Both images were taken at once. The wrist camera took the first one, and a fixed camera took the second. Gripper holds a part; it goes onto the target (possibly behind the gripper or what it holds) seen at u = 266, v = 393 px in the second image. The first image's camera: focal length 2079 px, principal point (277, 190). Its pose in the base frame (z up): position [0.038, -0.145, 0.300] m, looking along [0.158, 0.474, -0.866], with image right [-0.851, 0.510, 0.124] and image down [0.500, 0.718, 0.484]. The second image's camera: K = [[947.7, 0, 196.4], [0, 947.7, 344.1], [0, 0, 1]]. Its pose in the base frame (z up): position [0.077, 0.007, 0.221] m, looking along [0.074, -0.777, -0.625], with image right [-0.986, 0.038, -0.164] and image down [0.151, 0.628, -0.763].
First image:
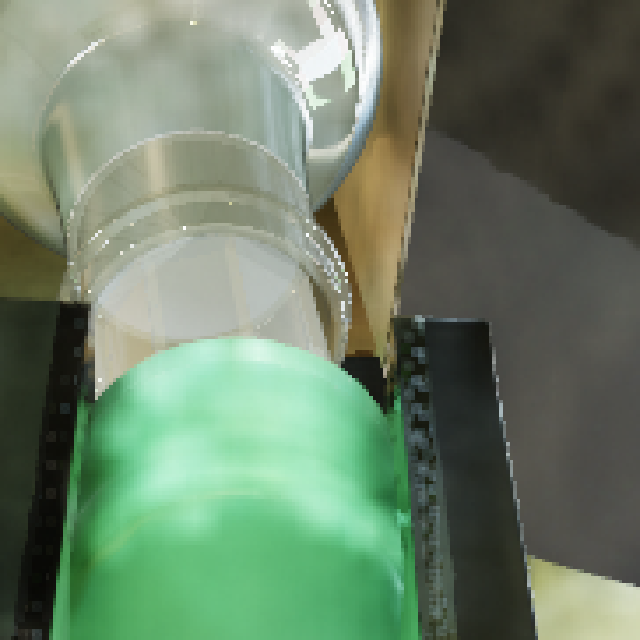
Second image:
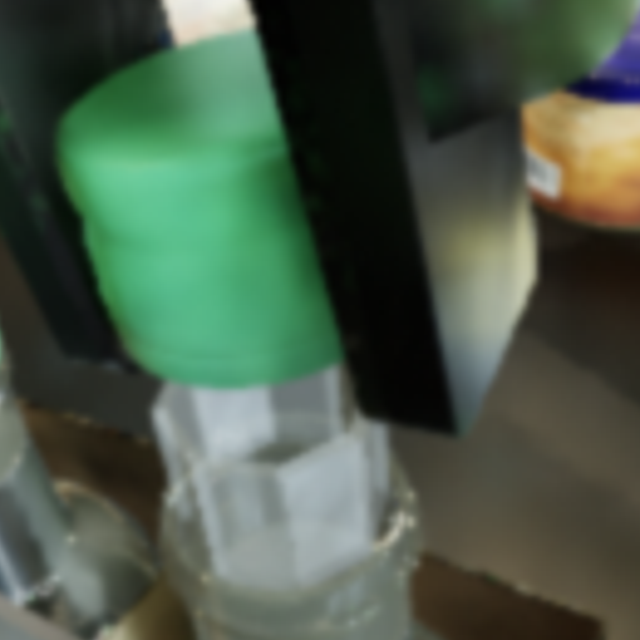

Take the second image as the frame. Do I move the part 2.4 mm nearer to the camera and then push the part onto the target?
No. Tilt the part's tail end 4.5° to the right and 4.0° nearer to the camera, pivoting on its leading end. Then make that move, and guide it straight on.
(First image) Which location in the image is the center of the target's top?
(225, 438)
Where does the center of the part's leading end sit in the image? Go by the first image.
(234, 477)
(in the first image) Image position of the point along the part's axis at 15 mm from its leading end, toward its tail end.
(235, 606)
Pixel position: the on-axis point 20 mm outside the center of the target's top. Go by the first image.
(254, 602)
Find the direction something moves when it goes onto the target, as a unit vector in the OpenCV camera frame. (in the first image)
[-0.12, -0.48, 0.87]
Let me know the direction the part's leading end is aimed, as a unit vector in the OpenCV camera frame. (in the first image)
[-0.02, -0.47, 0.88]
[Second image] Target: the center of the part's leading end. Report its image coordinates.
(265, 294)
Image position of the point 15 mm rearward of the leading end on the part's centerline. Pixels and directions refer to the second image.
(225, 129)
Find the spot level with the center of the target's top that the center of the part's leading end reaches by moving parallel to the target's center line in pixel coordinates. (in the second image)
(277, 373)
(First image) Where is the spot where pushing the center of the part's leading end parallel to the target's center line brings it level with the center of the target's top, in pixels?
(223, 409)
